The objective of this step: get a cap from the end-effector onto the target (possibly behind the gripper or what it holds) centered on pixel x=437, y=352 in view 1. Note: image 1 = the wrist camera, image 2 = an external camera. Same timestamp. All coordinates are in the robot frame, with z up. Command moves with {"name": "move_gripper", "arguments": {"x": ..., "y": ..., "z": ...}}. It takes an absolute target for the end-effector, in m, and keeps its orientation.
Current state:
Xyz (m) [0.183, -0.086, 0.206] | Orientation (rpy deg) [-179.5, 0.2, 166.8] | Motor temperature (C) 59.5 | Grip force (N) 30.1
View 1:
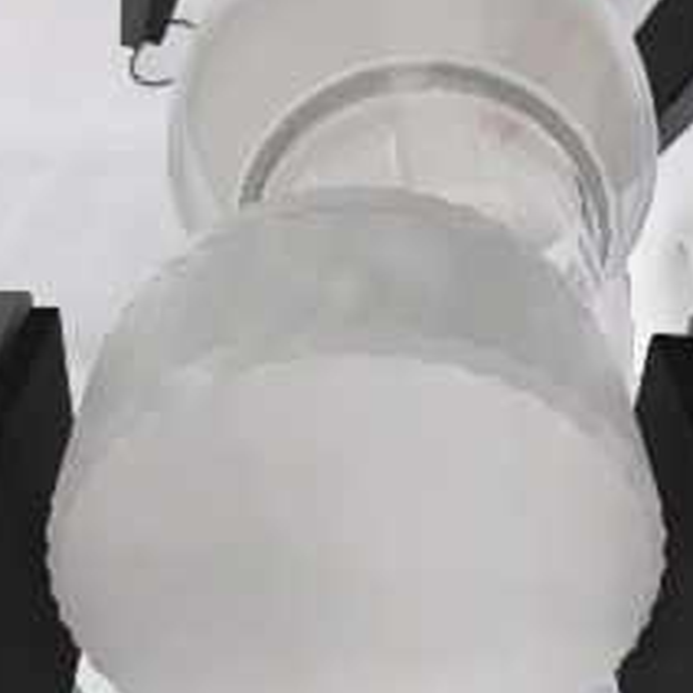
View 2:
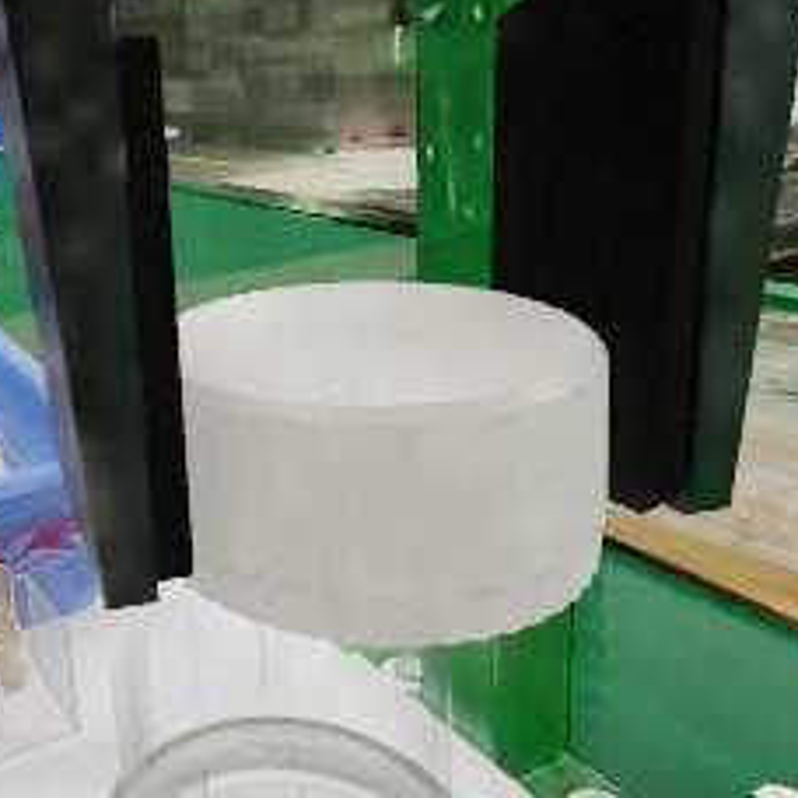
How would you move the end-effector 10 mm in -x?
{"name": "move_gripper", "arguments": {"x": 0.173, "y": -0.086, "z": 0.206}}

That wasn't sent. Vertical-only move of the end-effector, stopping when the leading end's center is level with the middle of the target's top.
{"name": "move_gripper", "arguments": {"x": 0.183, "y": -0.086, "z": 0.189}}
